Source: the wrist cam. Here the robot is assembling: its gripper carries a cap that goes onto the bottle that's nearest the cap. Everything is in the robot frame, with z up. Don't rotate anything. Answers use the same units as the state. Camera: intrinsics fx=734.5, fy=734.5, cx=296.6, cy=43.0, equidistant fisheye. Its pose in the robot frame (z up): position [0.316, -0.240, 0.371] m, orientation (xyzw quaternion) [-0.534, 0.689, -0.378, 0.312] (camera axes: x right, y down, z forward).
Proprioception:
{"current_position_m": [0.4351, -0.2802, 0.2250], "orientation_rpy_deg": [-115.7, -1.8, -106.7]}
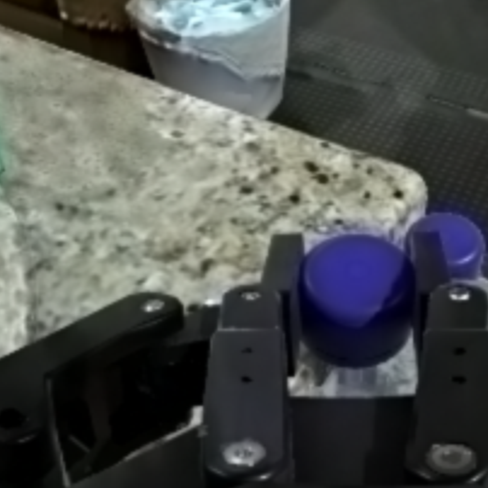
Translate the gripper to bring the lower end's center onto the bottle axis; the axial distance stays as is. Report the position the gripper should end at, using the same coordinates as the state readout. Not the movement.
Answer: [0.4368, -0.2833, 0.2250]

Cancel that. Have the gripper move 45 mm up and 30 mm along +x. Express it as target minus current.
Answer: [0.0300, 0.0000, 0.0450]

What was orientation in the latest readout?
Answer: [-115.7, -1.8, -106.7]
